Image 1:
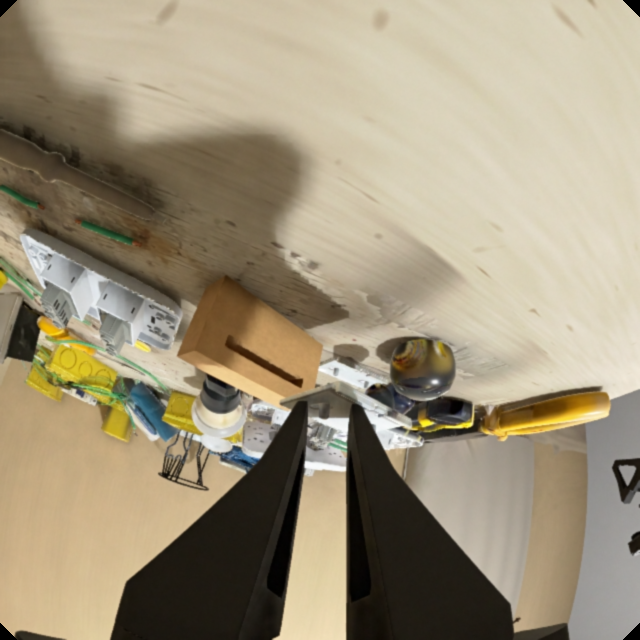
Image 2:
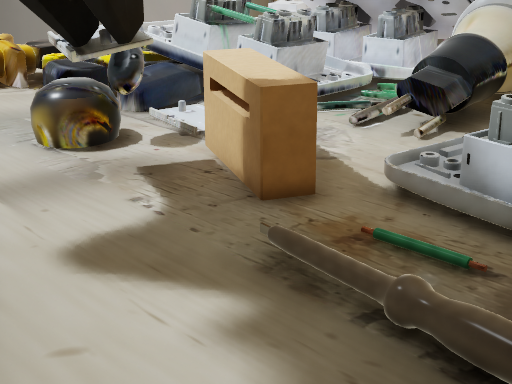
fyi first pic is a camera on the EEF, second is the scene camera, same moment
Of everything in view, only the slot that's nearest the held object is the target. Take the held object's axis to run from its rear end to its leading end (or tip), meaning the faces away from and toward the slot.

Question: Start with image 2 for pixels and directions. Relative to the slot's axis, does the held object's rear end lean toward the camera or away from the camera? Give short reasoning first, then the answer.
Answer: If it were straight, the held object would be seen about 79° from end-on
It's seen about 77° from end-on
Its rear end leans 79 - 77 = 2° toward the camera, so its leading end points away from the camera
Answer: Toward

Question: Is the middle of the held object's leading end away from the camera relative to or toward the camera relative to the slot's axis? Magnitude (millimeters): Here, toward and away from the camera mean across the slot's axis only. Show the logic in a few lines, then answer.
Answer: Image 2: leading end at [136, 31], slot at [228, 97]
Image 1: leading end at [321, 420], slot at [267, 364]
Let g be the gap along the axis, d the offset away from image 2's camera, and s the offset downward in image 2
s ≈ -24.7 mm
In image 2 it looks 29.3 mm out along the axis: 0.96 g + 0.28 d + 0.01 s = 29.3
In image 1 it looks 15.8 mm out along the axis: 0.64 g + 0.71 d + 0.28 s = 15.8
Solving: g = 29.1 mm, d = 5.8 mm
Answer: 5.8 mm away

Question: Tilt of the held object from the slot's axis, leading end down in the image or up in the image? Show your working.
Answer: Leading end at [136, 31]
20 mm back along its center line: [79, 43]
If it were straight, that would be at [77, 34]
The difference has a component of 9.6 px down in the image
At about 3.05 px/mm, that's 9.6 / 3.05 = 3.1 mm
Its rear end leans asin(3.1 / 20) = 9° that way, so its leading end points up in the image
Answer: Up

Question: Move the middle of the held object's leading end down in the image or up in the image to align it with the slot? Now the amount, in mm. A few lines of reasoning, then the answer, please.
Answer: Leading end at [136, 31], slot at [228, 97]
Gap along the axis ≈ 29.3 mm
Pushed straight in, it lands at [218, 26]
Its miss has a component of 71.1 px up in the image
Scale that way ≈ 2.88 px/mm
Offset = 71.1 / 2.88 = 24.7 mm
Answer: 24.7 mm down
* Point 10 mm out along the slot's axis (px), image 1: [282, 361]
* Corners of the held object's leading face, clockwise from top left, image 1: [279, 400], [355, 431], [355, 435], [279, 405]
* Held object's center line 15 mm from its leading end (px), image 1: [353, 413]
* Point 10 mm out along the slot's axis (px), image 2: [200, 99]
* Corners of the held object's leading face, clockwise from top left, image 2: [120, 20], [153, 37], [154, 43], [121, 25]
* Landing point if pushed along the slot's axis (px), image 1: [271, 419]

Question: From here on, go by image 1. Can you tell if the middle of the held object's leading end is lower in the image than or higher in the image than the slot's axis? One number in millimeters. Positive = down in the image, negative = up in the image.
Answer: 25.3
